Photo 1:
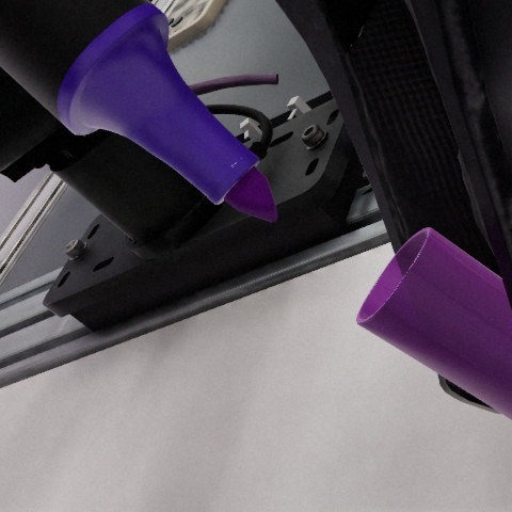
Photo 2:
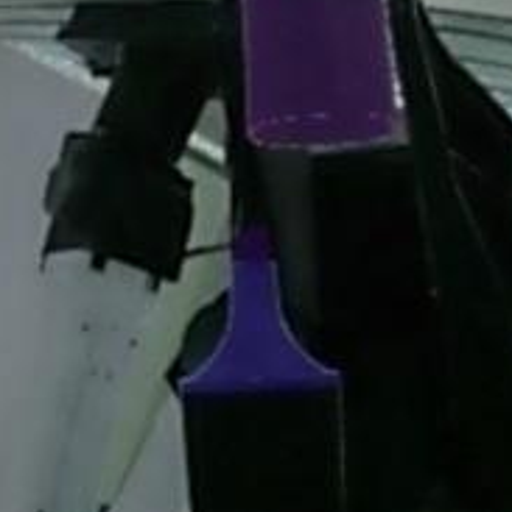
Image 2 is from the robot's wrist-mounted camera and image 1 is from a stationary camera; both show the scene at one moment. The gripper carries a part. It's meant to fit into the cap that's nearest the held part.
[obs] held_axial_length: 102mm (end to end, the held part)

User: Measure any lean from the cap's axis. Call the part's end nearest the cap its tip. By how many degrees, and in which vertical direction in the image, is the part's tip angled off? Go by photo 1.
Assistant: 8° down

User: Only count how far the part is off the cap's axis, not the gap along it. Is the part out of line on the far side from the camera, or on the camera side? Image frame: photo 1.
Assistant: On the camera side, 13.8 mm.

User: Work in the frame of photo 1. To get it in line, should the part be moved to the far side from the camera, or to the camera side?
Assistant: To the far side from the camera, 13.8 mm.

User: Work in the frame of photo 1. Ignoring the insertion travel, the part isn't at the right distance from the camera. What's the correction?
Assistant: Move it farther from the camera.

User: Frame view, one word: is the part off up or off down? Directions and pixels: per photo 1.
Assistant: down

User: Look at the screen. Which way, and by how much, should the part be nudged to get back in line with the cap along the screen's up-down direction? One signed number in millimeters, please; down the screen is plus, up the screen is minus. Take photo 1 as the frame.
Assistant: -1.9 mm

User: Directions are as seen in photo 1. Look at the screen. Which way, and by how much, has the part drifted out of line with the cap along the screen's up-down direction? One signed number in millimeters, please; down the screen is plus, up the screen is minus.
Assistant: +1.9 mm
